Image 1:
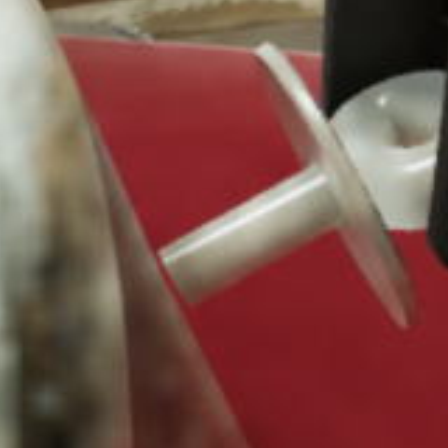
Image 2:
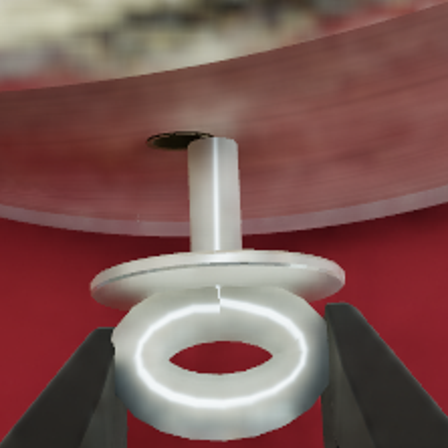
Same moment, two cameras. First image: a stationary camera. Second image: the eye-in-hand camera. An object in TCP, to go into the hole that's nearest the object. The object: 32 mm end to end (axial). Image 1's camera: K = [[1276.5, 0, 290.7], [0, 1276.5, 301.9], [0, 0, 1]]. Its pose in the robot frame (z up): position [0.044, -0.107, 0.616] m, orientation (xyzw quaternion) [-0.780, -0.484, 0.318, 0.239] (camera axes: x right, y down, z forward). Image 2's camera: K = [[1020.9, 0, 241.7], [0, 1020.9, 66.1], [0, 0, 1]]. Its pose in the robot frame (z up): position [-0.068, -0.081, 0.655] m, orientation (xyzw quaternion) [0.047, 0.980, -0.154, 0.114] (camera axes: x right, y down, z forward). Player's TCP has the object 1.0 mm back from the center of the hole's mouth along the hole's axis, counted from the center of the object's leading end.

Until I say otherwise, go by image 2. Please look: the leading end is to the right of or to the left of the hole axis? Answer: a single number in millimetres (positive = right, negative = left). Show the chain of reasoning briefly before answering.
Leading end at [212, 145], hole at [180, 143]
Gap along the axis ≈ 1.0 mm
Pushed straight in, it lands at [212, 137]
Its miss has a component of 31.7 px right
Scale that way ≈ 8.72 px/mm
Offset = 31.7 / 8.72 = 3.6 mm
Answer: 3.6
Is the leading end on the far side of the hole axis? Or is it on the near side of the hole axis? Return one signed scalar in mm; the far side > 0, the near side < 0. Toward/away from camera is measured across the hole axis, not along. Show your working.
Image 2: leading end at [212, 145], hole at [180, 143]
Image 1: leading end at [173, 279], hole at [180, 321]
Let g be the gap along the axis, d the offset away from image 2's camera, and s the offset to the right in image 2
s ≈ 3.6 mm
In image 2 it looks 0.4 mm out along the axis: 0.97 g + 0.24 d = 0.4
In image 1 it looks -3.5 mm across the axis (down is positive): 0.9 d - 0.44 s = -3.5
Solving: g = 0.9 mm, d = -2.1 mm
Answer: -2.1
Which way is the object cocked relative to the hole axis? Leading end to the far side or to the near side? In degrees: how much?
Far side, 5 degrees
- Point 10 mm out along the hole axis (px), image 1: [289, 272]
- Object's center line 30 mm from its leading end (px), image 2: [223, 424]
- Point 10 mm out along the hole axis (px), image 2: [184, 229]
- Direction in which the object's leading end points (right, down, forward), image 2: [-0.05, -0.92, 0.40]
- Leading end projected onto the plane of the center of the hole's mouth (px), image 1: [163, 284]
